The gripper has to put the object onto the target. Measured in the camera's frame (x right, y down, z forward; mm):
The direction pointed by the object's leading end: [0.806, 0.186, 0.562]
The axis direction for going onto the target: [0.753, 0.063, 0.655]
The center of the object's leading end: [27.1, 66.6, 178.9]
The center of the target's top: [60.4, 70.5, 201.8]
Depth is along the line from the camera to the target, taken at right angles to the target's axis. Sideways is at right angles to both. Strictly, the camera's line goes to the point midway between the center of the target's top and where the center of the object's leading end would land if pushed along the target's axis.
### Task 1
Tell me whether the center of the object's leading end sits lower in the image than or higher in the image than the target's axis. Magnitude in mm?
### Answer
3.3 mm higher
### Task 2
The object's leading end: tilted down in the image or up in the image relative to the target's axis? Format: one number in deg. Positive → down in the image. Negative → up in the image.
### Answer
9
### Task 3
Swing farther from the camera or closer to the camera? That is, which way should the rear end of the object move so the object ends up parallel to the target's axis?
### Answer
Closer
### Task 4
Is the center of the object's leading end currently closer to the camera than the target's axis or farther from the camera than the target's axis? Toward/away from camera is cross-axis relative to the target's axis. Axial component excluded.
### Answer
Farther
